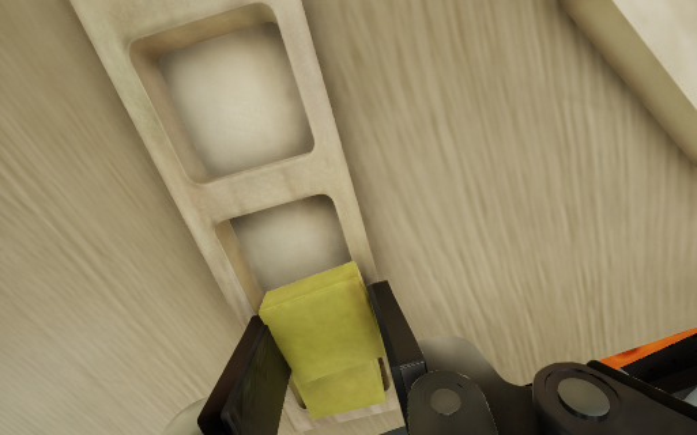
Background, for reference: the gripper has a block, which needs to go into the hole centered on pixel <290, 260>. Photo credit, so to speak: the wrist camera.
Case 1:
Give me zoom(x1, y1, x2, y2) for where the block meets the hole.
zoom(190, 110, 490, 410)
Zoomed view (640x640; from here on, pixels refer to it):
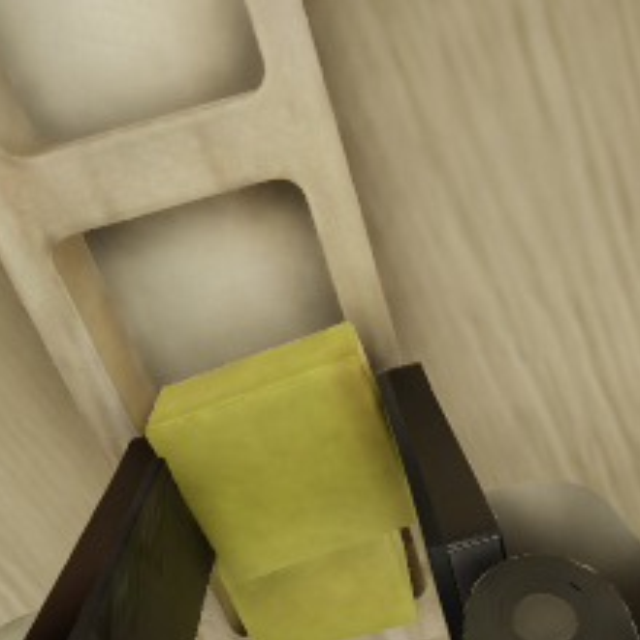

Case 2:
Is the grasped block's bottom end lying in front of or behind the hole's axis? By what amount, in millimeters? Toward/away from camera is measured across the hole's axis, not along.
15.5 mm behind

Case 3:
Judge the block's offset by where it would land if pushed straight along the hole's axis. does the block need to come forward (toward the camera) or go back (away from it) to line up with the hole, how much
forward, 15.5 mm

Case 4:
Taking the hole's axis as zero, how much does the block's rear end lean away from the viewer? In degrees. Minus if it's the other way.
0

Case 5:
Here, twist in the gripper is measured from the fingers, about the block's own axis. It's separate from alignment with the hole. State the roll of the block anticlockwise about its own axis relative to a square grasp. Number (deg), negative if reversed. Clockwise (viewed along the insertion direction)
5

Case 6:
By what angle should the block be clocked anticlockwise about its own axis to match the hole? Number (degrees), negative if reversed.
-5

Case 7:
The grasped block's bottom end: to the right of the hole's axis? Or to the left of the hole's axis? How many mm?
15.1 mm right

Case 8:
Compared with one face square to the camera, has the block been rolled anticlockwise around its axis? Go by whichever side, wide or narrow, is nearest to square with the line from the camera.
yes
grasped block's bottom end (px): (291, 430)
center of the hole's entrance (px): (213, 319)
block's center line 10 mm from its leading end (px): (291, 476)
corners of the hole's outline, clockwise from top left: (41, 242), (299, 171), (365, 388), (140, 446)
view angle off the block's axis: 39°
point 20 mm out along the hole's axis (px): (186, 397)
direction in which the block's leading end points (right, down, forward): [-0.07, -0.32, 0.94]
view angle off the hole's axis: 30°

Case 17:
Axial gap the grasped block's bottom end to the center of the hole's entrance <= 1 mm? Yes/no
no
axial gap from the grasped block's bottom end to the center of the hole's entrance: 4.2 mm
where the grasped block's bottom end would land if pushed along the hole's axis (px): (292, 413)
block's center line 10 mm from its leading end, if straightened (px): (289, 476)
